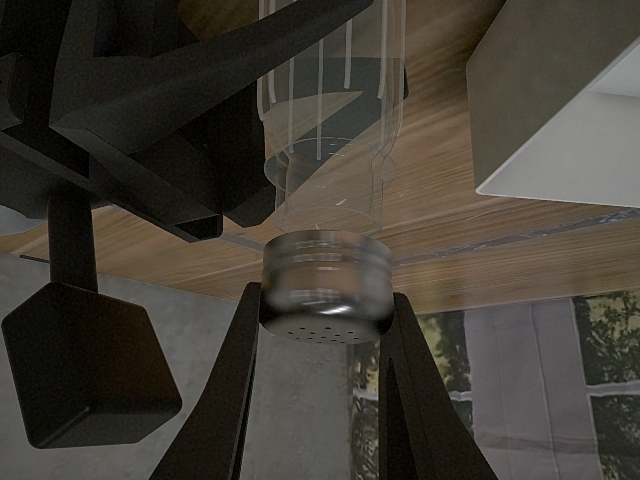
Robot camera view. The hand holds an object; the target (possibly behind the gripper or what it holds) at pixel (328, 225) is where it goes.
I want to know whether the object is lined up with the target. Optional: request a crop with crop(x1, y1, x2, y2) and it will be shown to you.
crop(220, 140, 460, 380)
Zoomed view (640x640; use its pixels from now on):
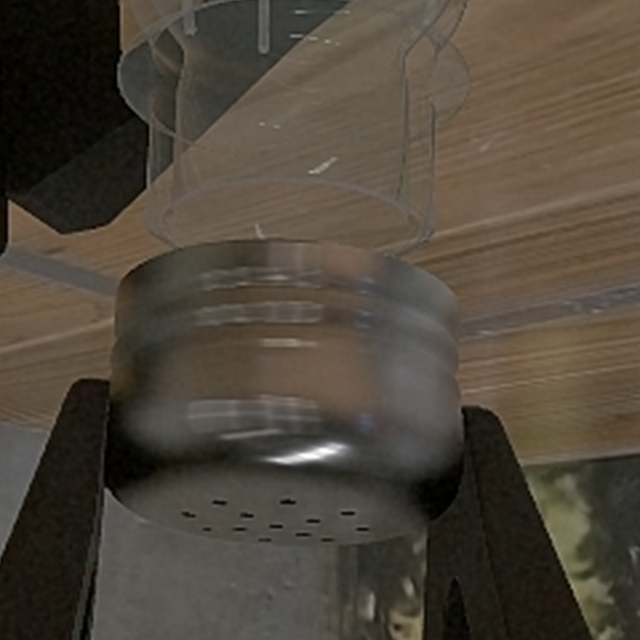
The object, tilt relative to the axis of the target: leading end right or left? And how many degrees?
right, 1°
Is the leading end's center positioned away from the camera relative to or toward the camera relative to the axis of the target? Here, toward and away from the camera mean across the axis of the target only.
toward
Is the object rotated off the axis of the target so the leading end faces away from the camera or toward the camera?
away
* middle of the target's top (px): (289, 227)
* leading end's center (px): (287, 308)
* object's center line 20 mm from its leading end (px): (277, 512)
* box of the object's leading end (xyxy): [116, 237, 461, 365]
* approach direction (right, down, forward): [0.03, -0.95, 0.32]
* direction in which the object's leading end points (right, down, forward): [0.06, -0.92, 0.39]
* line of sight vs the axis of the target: 70°
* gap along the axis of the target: 10.4 mm
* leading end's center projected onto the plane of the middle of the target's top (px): (290, 208)
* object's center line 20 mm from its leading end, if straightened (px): (282, 515)
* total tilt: 5°
